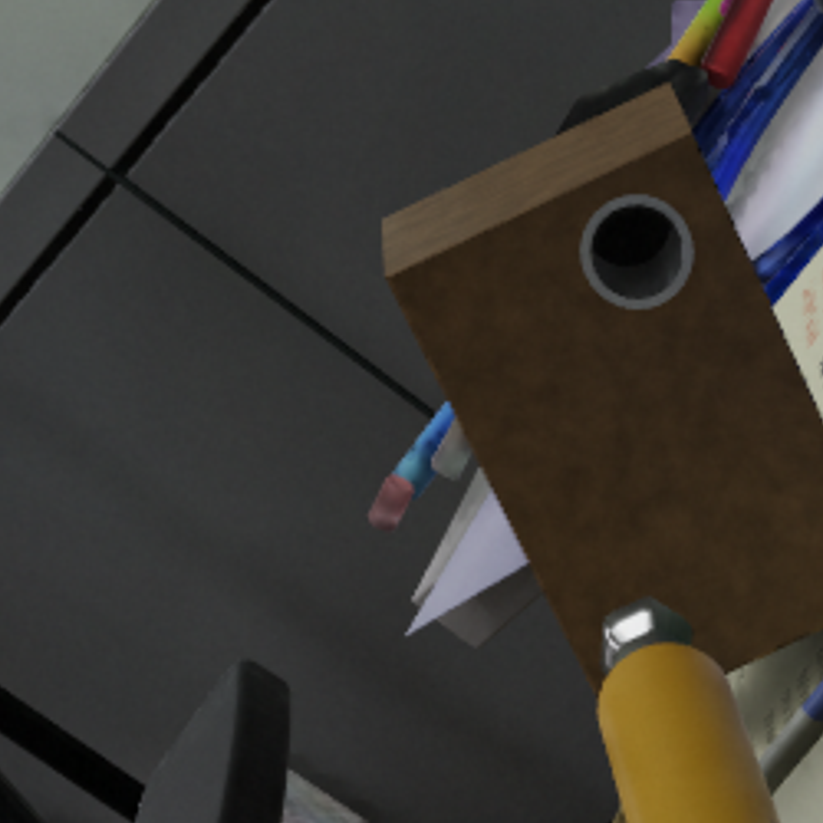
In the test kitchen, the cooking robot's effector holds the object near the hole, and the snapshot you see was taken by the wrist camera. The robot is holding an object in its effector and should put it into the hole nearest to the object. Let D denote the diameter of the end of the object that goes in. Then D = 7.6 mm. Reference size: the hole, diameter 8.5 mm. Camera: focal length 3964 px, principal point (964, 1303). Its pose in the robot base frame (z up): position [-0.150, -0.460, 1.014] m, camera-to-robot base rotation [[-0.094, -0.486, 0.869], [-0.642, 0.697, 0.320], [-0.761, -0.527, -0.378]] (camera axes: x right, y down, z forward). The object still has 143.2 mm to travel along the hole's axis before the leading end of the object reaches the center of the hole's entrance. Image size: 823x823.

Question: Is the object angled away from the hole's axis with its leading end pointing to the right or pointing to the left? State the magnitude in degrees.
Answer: 2.3° left
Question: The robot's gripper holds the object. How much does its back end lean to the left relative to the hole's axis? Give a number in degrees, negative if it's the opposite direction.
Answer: -2.3
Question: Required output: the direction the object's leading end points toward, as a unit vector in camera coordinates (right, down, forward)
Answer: [-0.18, -0.49, 0.85]
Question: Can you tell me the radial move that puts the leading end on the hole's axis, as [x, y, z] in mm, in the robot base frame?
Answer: [0.1, -1.1, -11.0]
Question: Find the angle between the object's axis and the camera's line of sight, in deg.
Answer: 20.7
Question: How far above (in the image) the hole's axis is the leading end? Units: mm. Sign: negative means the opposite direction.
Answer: +6.2
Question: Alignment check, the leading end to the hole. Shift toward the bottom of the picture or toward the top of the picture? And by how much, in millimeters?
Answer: 6.2 mm down
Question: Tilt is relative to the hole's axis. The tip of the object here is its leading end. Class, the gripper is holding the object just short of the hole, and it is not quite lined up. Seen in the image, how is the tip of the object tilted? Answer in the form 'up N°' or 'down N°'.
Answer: up 3.6°
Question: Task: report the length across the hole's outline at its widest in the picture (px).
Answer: 94
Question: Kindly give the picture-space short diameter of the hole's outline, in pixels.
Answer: 92
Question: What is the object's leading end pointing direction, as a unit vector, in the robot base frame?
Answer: [1.00, 0.05, 0.07]
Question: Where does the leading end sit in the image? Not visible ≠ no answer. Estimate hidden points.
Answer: (642, 634)
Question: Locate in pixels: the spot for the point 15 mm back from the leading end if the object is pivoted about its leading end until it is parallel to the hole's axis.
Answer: (660, 712)
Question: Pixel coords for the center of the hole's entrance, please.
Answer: (637, 252)
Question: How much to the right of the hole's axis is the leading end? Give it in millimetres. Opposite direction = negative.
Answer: -9.1
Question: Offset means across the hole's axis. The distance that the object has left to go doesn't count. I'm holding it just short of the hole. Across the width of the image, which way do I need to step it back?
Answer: To the right.
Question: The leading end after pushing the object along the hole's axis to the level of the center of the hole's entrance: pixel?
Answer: (533, 186)
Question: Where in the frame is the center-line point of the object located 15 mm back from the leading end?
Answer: (672, 728)
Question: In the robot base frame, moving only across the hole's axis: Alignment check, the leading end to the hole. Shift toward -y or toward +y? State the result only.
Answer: -y
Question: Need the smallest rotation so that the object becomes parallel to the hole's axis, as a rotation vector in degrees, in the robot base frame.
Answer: [0, 4, 1]
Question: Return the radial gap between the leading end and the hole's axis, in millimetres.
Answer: 11.0
